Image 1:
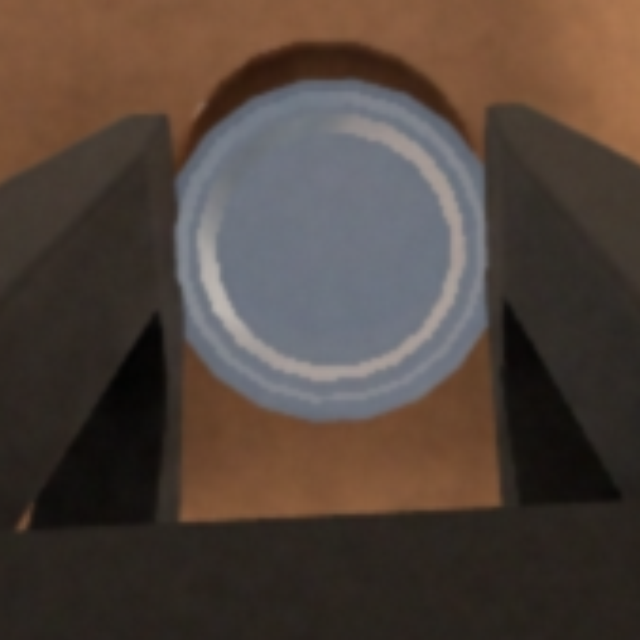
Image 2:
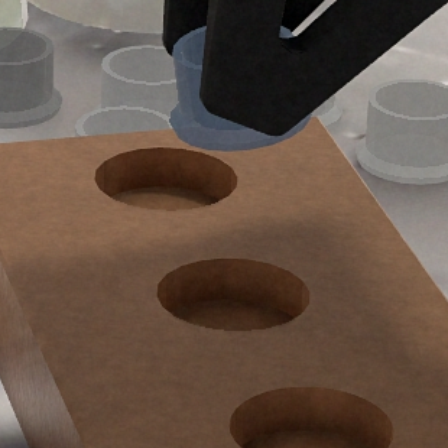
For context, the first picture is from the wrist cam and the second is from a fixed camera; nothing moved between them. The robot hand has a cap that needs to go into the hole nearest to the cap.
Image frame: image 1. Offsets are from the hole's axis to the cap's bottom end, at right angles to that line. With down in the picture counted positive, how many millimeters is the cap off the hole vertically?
0.7 mm

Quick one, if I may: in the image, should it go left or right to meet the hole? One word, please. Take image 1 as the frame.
left

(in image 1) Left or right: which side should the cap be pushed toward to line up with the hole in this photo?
left

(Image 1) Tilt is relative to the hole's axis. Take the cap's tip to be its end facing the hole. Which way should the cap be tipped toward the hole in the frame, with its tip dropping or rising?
rising
